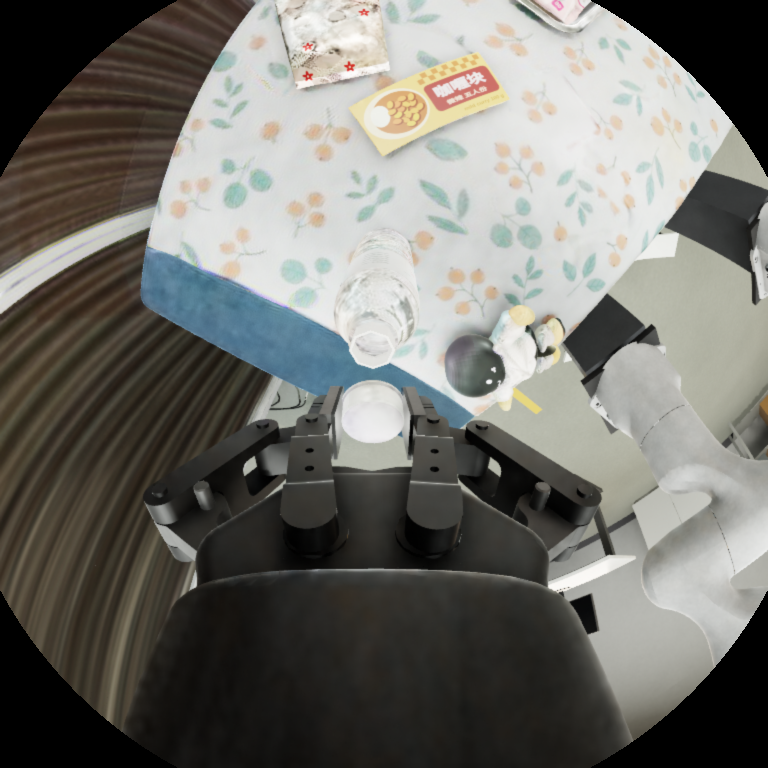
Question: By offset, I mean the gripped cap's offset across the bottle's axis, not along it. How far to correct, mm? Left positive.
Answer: 3.4 mm

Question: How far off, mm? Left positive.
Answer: -3.4 mm

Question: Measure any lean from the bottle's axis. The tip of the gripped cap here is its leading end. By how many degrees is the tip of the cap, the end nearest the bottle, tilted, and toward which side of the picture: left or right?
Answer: 3° to the left

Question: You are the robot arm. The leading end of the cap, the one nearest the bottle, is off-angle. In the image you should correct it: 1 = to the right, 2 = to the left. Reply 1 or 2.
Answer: 1

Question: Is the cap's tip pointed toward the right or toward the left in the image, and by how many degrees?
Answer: Toward the left, 3°

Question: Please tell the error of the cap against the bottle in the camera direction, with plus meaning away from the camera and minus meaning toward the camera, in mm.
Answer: +11.7 mm

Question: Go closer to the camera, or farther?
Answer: Closer.

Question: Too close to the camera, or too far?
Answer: Too far.
